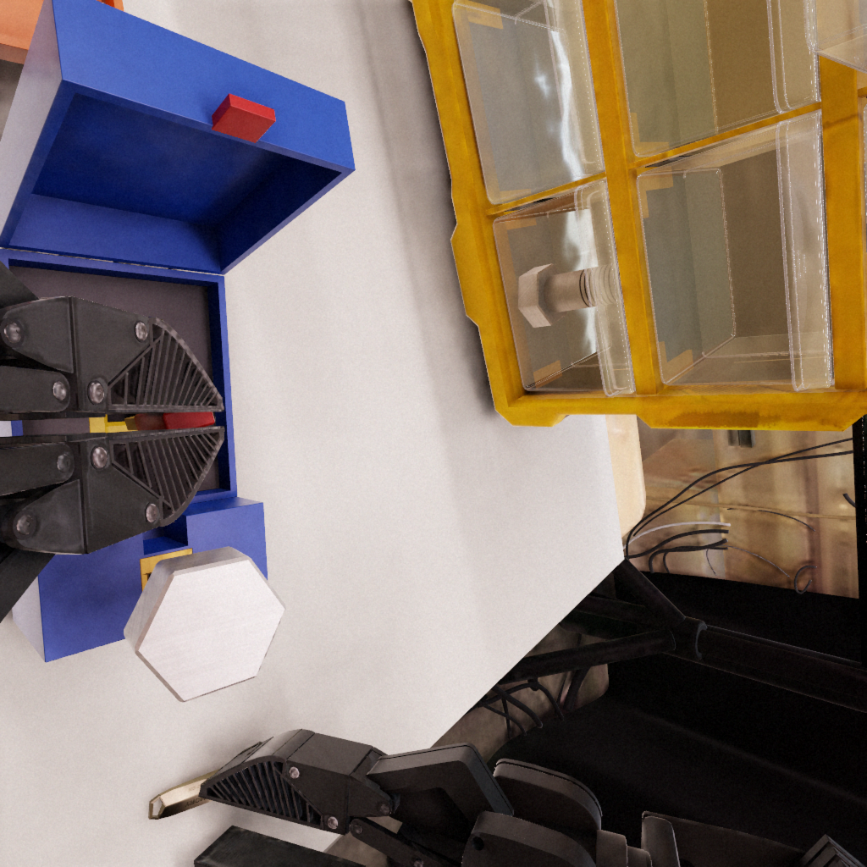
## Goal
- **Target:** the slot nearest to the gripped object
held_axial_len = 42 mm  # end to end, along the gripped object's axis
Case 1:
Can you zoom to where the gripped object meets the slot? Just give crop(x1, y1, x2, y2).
crop(70, 340, 200, 470)
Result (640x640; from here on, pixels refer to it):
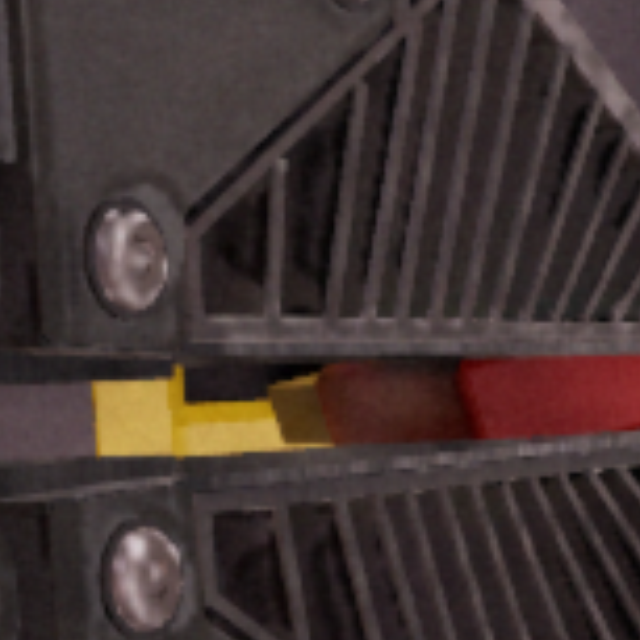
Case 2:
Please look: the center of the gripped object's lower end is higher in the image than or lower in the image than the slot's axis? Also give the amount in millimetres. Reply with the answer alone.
lower, 2.4 mm
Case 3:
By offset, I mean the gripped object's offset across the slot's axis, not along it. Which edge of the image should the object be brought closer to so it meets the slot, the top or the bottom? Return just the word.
top
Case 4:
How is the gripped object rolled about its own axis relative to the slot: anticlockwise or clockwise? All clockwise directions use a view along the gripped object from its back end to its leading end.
anticlockwise
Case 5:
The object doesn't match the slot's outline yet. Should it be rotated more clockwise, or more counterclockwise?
It should be rotated more clockwise.
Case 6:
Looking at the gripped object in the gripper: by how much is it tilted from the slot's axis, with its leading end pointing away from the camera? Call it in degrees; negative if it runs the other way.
-1
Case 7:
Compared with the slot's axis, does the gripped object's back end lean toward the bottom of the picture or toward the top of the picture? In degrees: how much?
up, 1 degree
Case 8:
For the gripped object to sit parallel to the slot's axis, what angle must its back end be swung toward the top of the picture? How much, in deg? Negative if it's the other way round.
-1
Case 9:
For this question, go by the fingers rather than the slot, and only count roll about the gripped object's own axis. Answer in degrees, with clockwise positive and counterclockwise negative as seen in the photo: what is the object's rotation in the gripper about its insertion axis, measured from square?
-13°
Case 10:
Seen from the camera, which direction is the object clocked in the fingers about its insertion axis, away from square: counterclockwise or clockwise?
counterclockwise
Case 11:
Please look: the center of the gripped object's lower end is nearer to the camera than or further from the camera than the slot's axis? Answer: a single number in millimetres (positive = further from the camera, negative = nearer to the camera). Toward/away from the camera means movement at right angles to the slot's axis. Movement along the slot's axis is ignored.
0.2
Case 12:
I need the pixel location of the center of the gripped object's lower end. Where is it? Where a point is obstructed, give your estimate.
[352, 395]
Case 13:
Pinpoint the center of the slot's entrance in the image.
[278, 362]
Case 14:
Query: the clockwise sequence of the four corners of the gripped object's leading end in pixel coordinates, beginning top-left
[263, 386], [421, 346], [438, 403], [282, 445]
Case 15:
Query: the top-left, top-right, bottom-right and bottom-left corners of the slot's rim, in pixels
[170, 316], [374, 309], [381, 406], [178, 418]
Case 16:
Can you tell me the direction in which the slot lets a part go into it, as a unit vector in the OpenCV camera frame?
[-0.71, -0.02, 0.71]
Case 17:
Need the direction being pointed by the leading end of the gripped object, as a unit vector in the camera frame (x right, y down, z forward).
[-0.72, -0.01, 0.70]
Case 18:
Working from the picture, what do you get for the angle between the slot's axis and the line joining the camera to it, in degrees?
17 degrees
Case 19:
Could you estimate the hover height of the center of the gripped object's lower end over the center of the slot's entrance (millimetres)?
15.8 mm
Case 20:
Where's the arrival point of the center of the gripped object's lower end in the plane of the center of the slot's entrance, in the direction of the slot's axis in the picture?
[282, 393]
